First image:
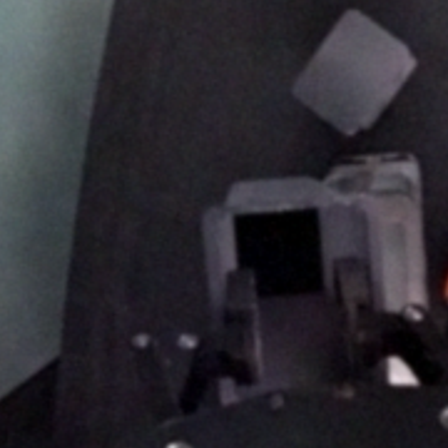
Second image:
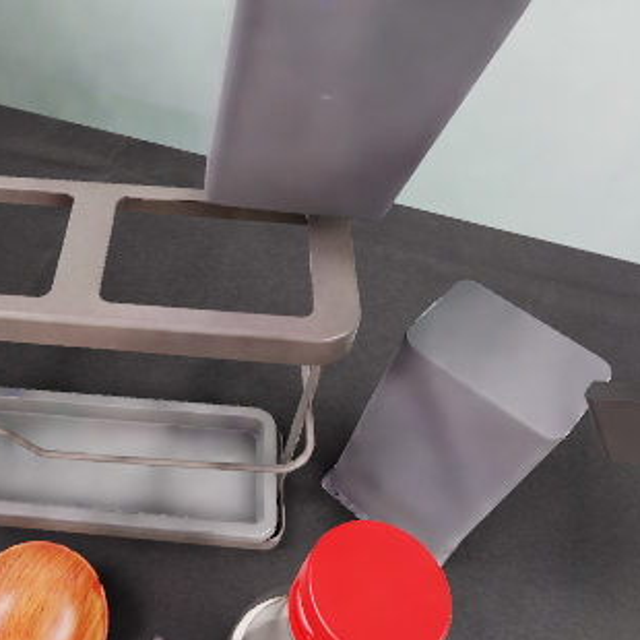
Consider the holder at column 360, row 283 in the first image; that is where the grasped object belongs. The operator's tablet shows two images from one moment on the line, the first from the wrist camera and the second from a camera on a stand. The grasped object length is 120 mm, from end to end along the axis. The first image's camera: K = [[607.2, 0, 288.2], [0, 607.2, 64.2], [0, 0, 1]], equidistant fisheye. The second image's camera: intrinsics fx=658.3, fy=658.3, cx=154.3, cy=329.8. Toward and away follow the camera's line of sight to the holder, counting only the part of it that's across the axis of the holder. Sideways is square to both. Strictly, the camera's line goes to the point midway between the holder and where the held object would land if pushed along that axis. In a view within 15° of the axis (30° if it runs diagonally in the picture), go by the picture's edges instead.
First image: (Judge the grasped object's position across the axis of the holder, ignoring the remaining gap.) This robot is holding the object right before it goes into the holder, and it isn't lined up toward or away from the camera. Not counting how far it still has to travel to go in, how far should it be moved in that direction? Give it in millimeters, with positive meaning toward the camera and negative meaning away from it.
-4 mm
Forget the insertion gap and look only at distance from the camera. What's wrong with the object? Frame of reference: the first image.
Too close to the camera.
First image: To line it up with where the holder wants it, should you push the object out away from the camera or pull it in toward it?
Push out
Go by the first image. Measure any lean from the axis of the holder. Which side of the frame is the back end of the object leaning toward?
Right
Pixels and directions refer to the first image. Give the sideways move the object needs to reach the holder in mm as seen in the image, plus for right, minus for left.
+46 mm
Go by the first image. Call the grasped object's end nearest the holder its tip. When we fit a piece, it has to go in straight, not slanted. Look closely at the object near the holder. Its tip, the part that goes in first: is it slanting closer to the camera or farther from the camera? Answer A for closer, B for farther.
B
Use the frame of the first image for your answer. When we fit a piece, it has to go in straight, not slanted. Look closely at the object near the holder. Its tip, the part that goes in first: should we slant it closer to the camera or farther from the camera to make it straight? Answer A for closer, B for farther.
A
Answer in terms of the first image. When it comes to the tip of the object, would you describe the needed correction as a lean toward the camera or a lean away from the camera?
Toward
